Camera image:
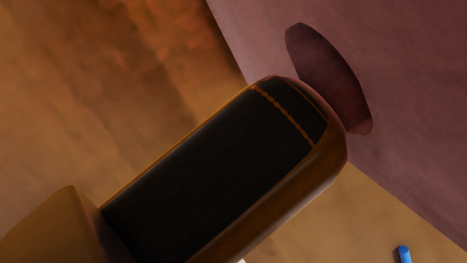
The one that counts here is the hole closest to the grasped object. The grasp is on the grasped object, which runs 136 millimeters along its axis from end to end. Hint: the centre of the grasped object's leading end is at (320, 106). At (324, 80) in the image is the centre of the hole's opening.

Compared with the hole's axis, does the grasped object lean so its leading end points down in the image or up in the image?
up
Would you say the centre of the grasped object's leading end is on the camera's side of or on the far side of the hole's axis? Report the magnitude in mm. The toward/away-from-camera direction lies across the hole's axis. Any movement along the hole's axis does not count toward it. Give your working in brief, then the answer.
Leading end at (320, 106), hole at (324, 80)
Gap along the axis ≈ 3.4 mm
Pushed straight in, it lands at (342, 91)
Its miss has a component of 8.0 px towards the camera
Scale that way ≈ 2.79 px/mm
Offset = 8.0 / 2.79 = 2.9 mm
So: 2.9 mm to the camera's side
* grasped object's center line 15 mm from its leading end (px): (228, 181)
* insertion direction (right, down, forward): [0.84, -0.54, 0.02]
